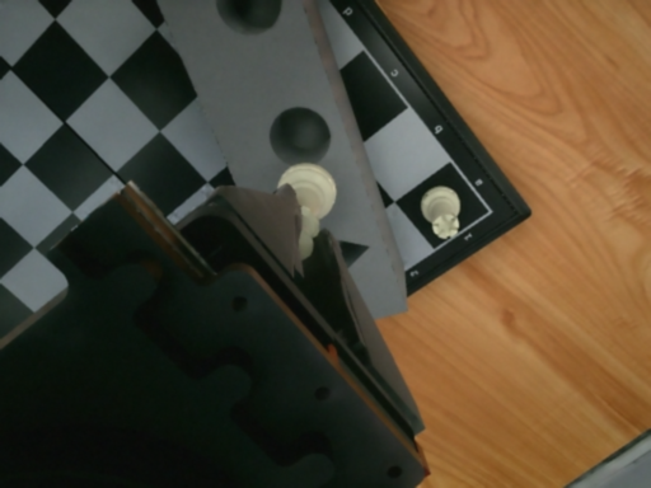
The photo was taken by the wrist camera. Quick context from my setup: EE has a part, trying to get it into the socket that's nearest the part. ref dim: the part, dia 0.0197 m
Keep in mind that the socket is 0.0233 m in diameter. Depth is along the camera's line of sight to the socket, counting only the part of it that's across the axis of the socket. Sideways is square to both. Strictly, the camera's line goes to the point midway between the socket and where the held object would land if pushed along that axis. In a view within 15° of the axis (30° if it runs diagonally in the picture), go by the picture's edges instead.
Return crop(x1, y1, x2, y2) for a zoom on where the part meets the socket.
crop(200, 60, 390, 250)
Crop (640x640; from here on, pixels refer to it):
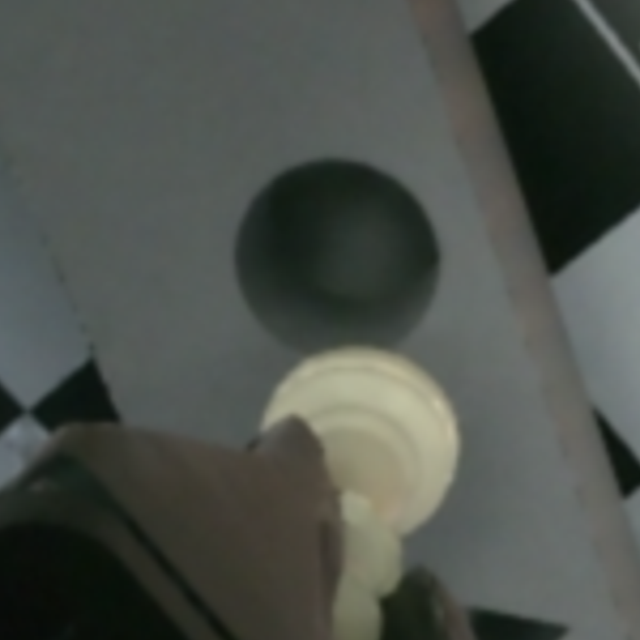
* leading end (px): (362, 435)
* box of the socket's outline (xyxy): [234, 159, 439, 361]
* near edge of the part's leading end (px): (395, 352)
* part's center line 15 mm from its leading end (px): (342, 502)
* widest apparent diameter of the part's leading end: 195 px
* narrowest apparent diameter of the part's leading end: 174 px
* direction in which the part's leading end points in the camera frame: [0.10, -0.50, 0.86]
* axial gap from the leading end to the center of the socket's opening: 30 mm
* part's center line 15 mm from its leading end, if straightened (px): (345, 489)
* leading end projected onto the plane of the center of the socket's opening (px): (390, 346)
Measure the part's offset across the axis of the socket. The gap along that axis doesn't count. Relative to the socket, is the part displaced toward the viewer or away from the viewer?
Away from the viewer
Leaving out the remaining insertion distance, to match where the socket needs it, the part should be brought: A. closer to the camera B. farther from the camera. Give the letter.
A
